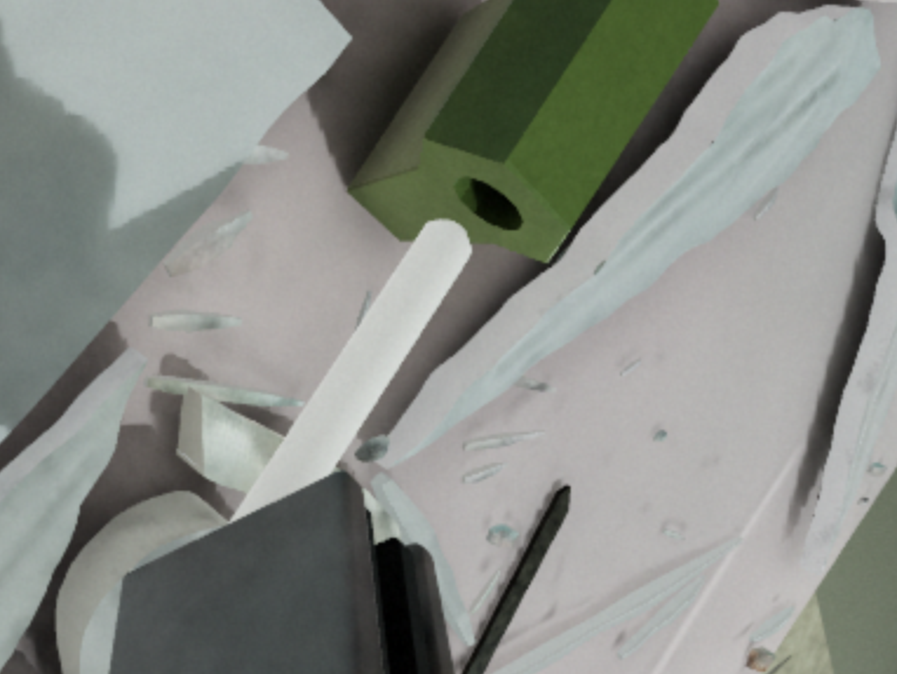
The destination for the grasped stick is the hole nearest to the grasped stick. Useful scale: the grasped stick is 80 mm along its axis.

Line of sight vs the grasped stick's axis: 61°
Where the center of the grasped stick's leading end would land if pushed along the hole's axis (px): (484, 184)
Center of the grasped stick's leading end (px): (454, 230)
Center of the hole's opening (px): (487, 204)
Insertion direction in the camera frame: [0.55, -0.84, 0.01]
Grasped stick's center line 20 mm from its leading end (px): (372, 356)
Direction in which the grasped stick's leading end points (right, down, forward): [0.53, -0.83, 0.18]
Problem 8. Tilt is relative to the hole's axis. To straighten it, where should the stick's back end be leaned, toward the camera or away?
It should be leaned away from the camera.
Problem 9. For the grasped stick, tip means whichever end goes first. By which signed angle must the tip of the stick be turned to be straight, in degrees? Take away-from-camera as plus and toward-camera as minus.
-10°
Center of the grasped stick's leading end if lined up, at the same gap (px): (458, 248)
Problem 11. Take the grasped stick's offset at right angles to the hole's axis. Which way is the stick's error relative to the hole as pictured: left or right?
Left
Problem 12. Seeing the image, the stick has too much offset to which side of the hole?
The left
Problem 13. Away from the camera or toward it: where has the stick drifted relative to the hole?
Toward it
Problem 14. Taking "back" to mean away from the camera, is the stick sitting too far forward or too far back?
too far forward
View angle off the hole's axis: 68°
